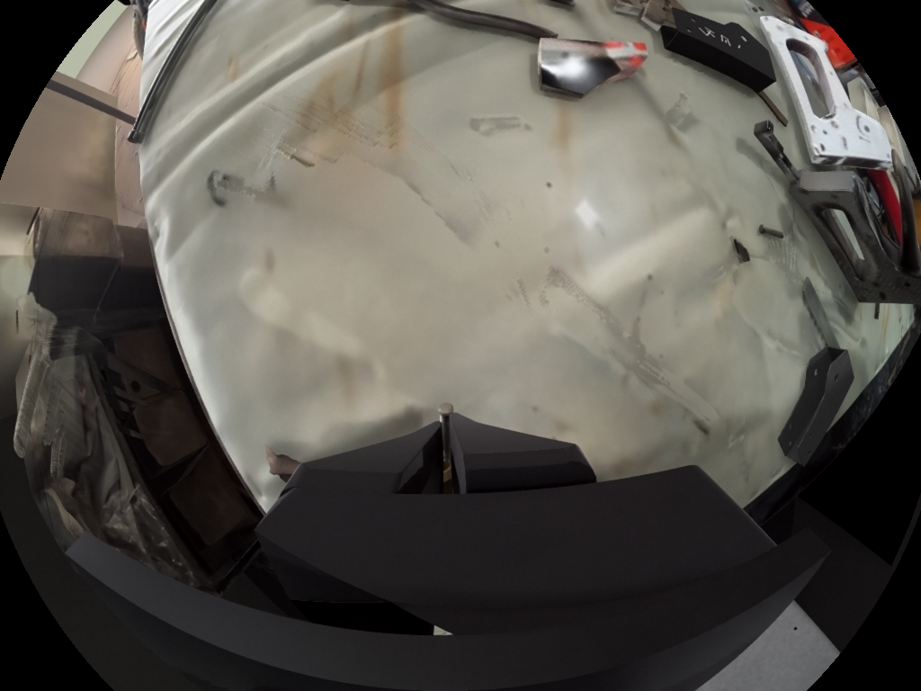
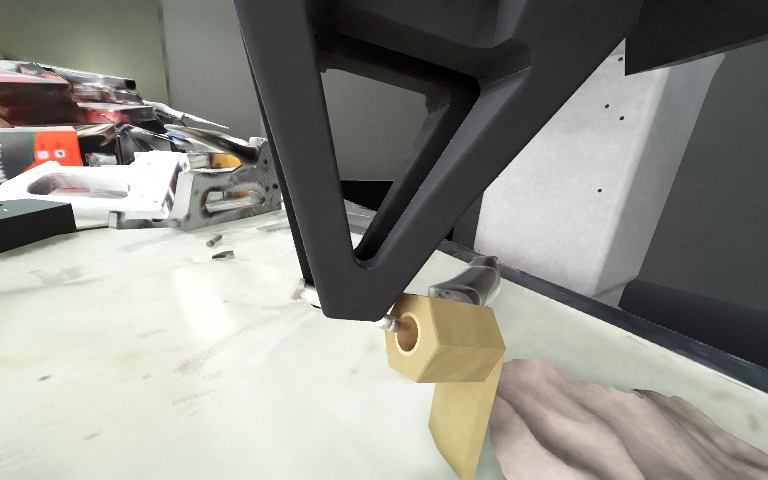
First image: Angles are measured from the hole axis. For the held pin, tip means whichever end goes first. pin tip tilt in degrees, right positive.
-11

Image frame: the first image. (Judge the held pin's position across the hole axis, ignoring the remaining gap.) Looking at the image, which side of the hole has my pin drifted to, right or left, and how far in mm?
Right, 4 mm

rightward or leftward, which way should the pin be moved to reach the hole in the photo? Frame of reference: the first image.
leftward

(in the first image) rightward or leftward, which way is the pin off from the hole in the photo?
rightward

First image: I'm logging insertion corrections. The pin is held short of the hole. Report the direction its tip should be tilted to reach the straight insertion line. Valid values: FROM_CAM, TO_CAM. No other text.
TO_CAM
